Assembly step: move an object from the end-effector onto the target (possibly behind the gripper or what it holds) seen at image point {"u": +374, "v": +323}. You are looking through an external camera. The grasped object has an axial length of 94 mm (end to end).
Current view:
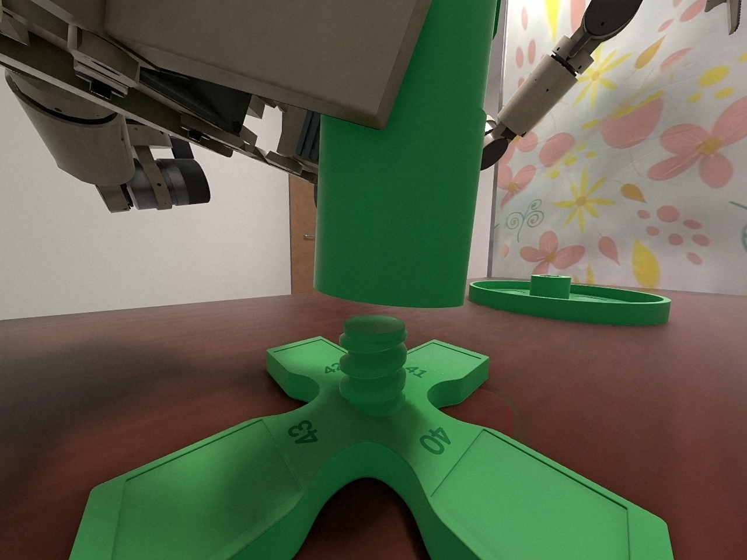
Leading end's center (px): (391, 288)
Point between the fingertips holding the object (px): (422, 137)
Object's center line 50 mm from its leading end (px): (408, 93)
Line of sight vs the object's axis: 81.3°
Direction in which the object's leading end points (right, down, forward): [-0.07, 0.99, 0.12]
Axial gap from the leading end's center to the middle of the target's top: 14 mm
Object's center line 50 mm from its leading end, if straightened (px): (396, 95)
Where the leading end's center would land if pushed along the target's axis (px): (390, 338)

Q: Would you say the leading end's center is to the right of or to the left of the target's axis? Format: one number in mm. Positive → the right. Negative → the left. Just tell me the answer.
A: 5

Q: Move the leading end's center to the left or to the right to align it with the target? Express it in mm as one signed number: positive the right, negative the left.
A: -5

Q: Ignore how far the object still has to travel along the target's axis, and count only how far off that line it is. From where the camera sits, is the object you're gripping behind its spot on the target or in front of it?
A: In front

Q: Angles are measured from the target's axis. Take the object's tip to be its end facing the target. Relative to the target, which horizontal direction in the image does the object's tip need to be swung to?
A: Right

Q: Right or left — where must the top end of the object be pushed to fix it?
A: It must be pushed to the left.
